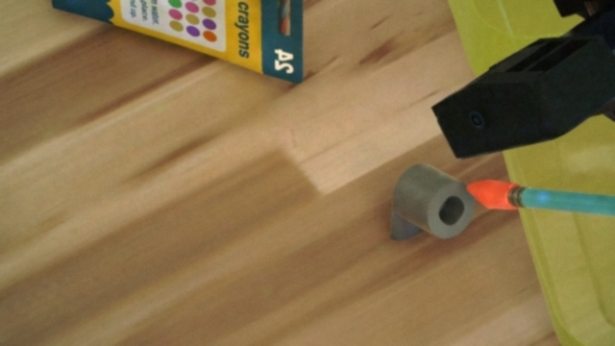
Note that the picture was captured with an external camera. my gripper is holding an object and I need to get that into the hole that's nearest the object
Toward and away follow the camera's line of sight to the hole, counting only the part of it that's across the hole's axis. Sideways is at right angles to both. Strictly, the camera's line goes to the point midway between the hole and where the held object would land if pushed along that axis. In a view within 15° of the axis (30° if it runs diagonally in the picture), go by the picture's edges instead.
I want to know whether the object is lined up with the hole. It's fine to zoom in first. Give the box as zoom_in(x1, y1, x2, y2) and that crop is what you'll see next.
zoom_in(410, 110, 530, 230)
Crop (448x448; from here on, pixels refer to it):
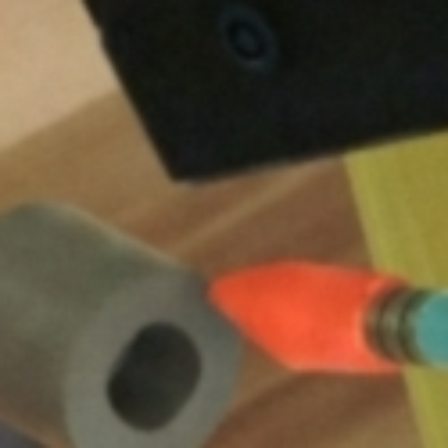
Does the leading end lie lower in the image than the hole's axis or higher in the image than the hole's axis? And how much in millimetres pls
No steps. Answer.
10.0 mm higher
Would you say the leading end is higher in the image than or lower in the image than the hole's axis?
higher
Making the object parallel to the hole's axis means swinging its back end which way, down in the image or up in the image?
down
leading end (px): [236, 310]
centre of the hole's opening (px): [154, 377]
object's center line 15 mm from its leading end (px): [335, 319]
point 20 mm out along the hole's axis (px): [274, 442]
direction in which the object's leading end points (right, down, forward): [-0.61, -0.06, 0.79]
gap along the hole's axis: 6.3 mm
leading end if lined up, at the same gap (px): [191, 397]
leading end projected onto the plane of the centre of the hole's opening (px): [198, 290]
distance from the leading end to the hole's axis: 10.0 mm
